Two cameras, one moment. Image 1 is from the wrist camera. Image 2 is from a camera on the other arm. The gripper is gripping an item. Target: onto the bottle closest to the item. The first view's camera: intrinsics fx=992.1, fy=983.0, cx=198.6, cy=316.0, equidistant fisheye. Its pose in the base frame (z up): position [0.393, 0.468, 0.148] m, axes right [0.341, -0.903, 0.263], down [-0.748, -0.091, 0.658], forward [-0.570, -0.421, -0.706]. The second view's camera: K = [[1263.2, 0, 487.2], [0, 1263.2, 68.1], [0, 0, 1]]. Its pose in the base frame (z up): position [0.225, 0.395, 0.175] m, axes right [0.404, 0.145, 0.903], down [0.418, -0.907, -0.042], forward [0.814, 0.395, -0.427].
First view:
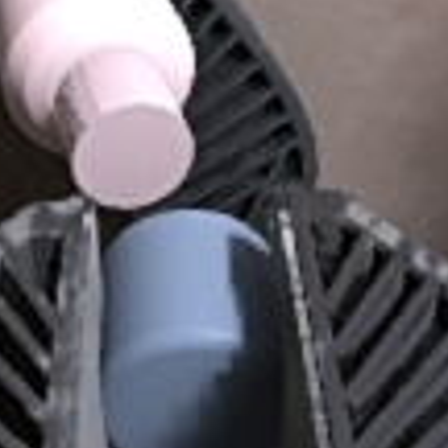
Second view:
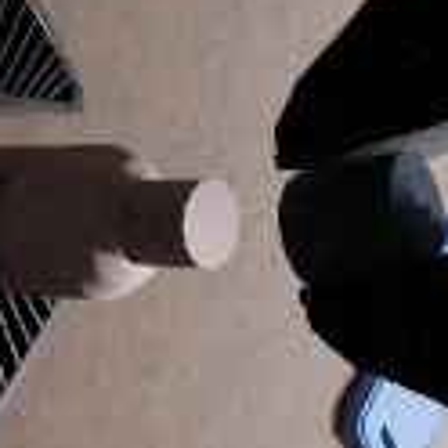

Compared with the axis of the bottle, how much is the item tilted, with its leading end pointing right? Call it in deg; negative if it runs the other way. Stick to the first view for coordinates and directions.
+12
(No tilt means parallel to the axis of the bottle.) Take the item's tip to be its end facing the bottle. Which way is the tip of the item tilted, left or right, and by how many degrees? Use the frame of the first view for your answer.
Right, 12 degrees
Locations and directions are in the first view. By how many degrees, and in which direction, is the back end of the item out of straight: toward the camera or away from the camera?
5°, toward the camera
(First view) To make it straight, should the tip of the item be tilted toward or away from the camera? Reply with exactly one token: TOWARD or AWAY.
TOWARD
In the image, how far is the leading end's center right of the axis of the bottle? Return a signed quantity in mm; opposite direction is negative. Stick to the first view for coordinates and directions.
+0.4
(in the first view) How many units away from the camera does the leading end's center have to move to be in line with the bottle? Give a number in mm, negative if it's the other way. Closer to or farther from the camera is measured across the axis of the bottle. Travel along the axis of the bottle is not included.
-2.0
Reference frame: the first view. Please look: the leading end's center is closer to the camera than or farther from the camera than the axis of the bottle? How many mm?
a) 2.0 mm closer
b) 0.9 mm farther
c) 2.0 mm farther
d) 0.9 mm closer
c
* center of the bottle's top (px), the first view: [133, 158]
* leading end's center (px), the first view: [187, 280]
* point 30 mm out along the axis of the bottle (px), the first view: [225, 386]
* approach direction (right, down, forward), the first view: [-0.26, -0.66, 0.71]
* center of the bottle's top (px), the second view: [212, 223]
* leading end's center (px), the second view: [310, 232]
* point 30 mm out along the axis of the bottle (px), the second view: [417, 226]
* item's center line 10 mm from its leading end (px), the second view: [381, 215]
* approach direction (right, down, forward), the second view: [-0.90, 0.04, 0.43]
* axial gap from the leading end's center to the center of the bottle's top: 16.2 mm
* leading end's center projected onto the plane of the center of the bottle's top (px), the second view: [203, 231]
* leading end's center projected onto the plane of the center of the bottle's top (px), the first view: [143, 172]
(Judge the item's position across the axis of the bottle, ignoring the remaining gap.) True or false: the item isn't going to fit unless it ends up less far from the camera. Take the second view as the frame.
False
